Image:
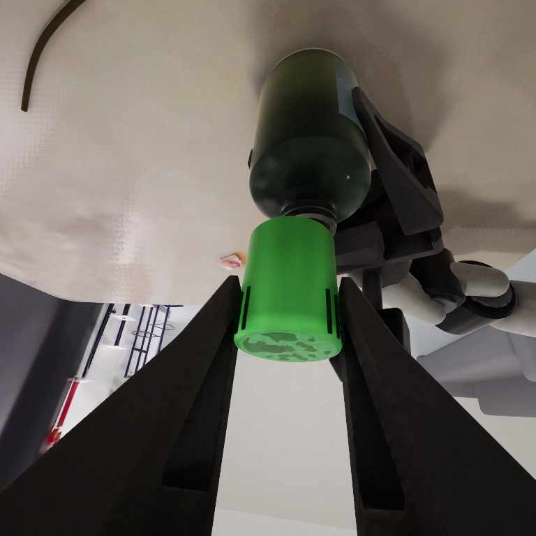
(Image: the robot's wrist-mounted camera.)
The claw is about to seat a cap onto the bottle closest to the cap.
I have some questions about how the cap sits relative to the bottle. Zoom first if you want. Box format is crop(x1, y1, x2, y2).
crop(180, 150, 410, 380)
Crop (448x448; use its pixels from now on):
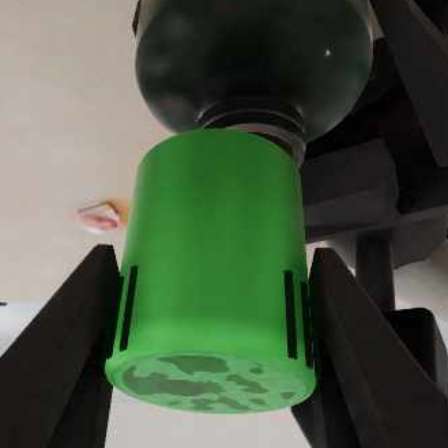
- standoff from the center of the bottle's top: 9.2 mm
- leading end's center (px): [216, 186]

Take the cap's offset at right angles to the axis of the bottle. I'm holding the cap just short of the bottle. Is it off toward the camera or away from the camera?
It's off toward the camera.
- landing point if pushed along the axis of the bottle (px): [217, 153]
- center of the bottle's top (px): [249, 161]

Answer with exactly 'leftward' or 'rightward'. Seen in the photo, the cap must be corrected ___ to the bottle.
rightward

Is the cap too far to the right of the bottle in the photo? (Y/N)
N
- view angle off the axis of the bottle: 55°

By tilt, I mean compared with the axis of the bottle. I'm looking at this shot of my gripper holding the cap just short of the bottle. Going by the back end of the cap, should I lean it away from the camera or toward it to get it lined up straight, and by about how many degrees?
Away from the camera, 7°
